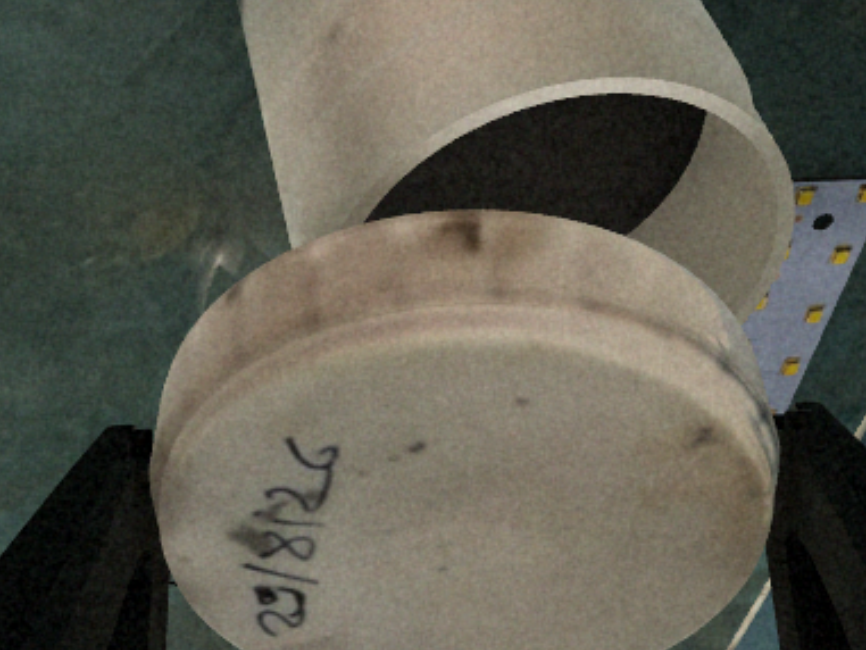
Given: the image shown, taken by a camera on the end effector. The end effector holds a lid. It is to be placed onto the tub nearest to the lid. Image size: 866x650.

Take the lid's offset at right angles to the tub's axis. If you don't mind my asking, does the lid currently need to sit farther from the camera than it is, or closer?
closer
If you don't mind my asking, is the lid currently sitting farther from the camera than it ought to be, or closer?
farther
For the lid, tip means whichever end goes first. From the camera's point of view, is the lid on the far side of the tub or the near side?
The far side
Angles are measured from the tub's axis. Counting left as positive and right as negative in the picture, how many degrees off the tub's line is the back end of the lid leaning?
11°
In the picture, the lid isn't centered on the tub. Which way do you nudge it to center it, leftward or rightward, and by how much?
Rightward, 15.3 mm
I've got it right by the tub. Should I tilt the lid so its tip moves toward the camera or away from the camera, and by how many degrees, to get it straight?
Tip toward the camera, 4°
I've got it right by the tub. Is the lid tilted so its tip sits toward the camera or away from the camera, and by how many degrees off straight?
Tip away from the camera, 4°
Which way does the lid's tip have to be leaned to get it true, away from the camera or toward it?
Toward
